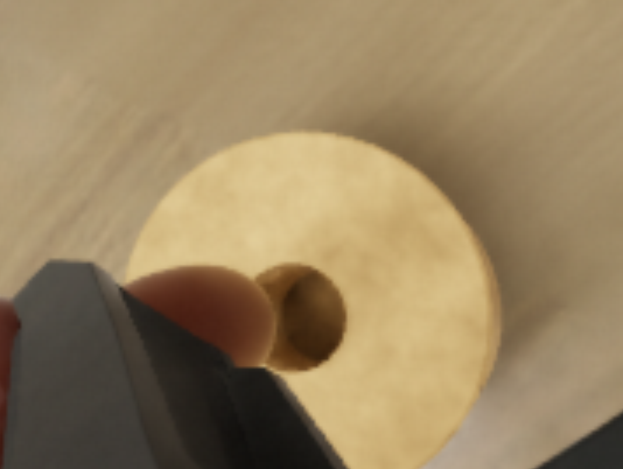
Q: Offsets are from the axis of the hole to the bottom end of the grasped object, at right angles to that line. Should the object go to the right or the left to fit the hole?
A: It should go to the right.
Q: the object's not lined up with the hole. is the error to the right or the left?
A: to the left
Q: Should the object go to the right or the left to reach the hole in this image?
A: The right
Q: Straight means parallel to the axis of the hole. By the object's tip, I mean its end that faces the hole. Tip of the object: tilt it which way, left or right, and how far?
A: 3° to the left
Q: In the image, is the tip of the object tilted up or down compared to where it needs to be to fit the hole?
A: up
